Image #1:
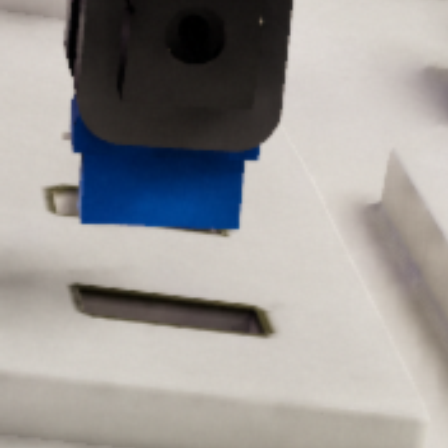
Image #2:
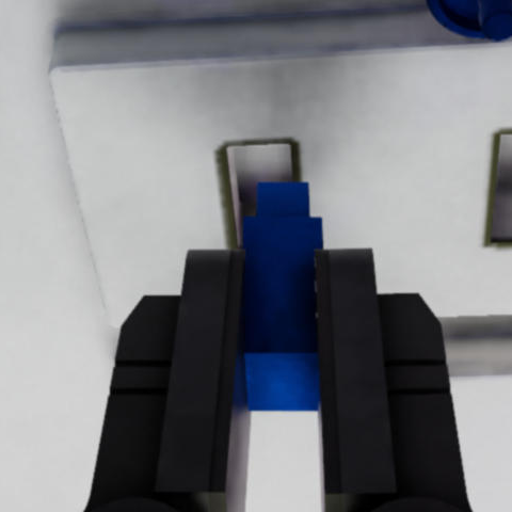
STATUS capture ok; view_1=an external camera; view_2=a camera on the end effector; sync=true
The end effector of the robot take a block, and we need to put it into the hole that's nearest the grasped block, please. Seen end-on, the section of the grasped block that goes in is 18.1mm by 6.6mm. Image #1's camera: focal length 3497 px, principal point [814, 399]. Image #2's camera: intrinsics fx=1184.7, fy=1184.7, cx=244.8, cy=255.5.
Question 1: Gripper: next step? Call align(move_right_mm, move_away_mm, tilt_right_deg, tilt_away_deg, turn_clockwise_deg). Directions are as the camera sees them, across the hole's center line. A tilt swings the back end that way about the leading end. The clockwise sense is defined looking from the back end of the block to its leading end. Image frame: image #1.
align(3.3, -2.6, 5, 1, -1)
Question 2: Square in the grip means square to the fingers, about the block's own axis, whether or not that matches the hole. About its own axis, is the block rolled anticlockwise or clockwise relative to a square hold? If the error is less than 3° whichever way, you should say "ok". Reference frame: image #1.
ok
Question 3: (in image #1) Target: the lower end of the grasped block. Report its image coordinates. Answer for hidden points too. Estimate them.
[158, 218]
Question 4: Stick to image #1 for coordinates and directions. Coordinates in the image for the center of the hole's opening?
[171, 310]
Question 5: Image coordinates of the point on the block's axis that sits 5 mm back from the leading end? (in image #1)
[161, 175]
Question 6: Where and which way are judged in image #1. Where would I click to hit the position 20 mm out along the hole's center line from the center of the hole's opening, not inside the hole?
[201, 143]
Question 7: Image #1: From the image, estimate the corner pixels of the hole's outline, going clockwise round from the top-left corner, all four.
[77, 286], [254, 308], [265, 333], [86, 312]
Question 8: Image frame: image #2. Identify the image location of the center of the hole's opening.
[263, 201]
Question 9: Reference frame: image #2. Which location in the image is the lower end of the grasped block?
[285, 236]
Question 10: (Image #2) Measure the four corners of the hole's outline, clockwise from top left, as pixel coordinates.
[225, 147], [290, 143], [298, 251], [238, 254]
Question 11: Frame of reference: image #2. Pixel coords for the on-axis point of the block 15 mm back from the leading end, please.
[286, 316]
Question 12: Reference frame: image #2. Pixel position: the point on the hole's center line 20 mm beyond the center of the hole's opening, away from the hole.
[263, 311]
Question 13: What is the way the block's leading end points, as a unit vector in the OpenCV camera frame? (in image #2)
[0.02, -0.65, 0.76]
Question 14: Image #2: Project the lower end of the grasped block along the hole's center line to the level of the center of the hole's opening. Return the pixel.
[284, 185]
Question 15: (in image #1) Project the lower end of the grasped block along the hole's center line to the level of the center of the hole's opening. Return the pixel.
[143, 298]
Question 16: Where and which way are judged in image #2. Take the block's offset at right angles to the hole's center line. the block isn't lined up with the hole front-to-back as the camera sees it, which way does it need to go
back, away from the camera
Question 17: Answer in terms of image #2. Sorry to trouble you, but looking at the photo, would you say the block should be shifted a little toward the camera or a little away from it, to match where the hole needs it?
away
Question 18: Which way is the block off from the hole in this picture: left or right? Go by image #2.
right
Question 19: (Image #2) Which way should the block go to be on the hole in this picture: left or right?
left
